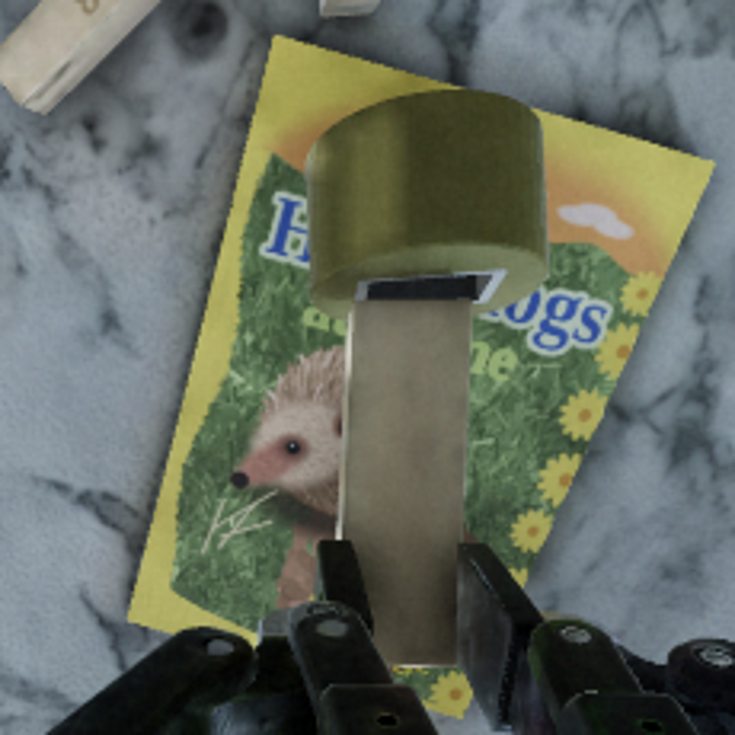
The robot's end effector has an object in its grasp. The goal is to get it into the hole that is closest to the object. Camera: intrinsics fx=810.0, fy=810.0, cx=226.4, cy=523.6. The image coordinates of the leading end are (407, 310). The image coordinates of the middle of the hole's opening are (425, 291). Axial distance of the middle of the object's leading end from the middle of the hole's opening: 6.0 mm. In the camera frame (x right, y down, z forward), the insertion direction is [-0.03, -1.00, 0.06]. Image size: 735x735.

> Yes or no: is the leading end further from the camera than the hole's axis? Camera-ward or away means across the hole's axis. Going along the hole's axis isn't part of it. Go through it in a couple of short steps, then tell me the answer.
Leading end at (407, 310), hole at (425, 291)
Gap along the axis ≈ 6.0 mm
Pushed straight in, it lands at (406, 283)
Its miss has a component of 10.4 px nearer to the camera
Scale that way ≈ 1.53 px/mm
Offset = 10.4 / 1.53 = 6.8 mm
Final answer: no

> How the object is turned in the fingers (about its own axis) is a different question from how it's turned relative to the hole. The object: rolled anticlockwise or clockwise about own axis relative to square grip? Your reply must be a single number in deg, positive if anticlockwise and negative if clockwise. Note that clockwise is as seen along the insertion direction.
3

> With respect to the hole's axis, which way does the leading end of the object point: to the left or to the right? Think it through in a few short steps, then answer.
Leading end at (407, 310)
50 mm back along its center line: (403, 539)
If it were straight, that would be at (416, 539)
The difference has a component of 13.0 px to the left
At about 4.79 px/mm, that's 13.0 / 4.79 = 2.7 mm
Its back end leans asin(2.7 / 50) = 3° that way, so its leading end points to the right
Final answer: right

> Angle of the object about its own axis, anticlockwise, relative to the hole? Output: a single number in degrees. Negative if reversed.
-3

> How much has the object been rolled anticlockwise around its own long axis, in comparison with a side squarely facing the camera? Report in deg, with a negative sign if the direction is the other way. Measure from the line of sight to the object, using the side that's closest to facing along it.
-9
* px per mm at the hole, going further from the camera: 1.5
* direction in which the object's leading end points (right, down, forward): [0.03, -1.00, 0.05]
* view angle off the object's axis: 72°
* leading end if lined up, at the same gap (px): (427, 317)
